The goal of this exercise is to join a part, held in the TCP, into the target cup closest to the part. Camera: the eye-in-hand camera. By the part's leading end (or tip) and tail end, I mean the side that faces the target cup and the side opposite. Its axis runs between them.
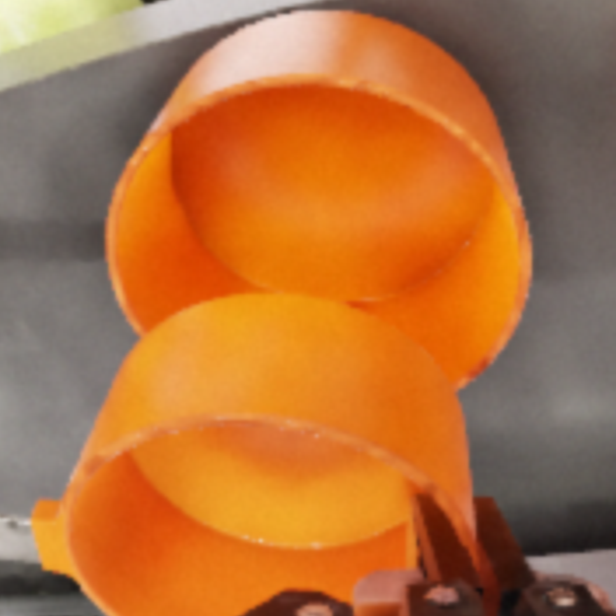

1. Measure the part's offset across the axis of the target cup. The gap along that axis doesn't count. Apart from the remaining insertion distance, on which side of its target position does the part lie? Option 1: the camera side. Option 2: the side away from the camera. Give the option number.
2
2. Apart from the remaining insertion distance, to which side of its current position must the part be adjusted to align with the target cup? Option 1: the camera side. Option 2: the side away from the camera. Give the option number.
1
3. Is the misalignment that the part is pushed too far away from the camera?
Yes
